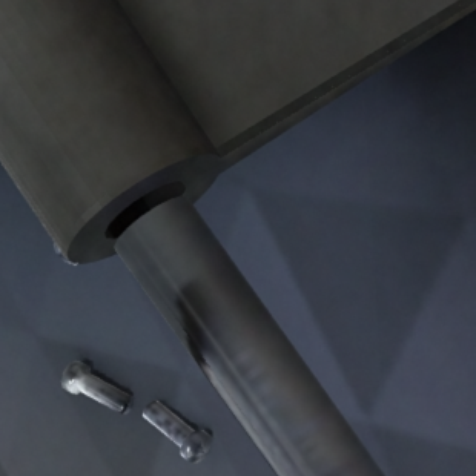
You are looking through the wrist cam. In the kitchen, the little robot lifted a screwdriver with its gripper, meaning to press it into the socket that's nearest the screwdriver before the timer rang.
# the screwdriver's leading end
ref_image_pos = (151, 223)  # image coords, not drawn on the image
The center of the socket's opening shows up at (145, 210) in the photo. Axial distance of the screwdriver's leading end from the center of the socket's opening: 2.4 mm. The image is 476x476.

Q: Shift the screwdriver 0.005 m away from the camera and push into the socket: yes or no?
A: No. Swing the screwdriver's tail end 2 degrees left, pivoting on its leading end. Then make that move, and push it straight in.
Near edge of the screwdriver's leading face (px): (144, 213)
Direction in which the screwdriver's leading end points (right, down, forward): [-0.58, -0.81, -0.05]
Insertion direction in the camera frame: [-0.55, -0.83, -0.04]
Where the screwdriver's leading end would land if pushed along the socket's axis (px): (134, 198)
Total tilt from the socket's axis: 2 degrees
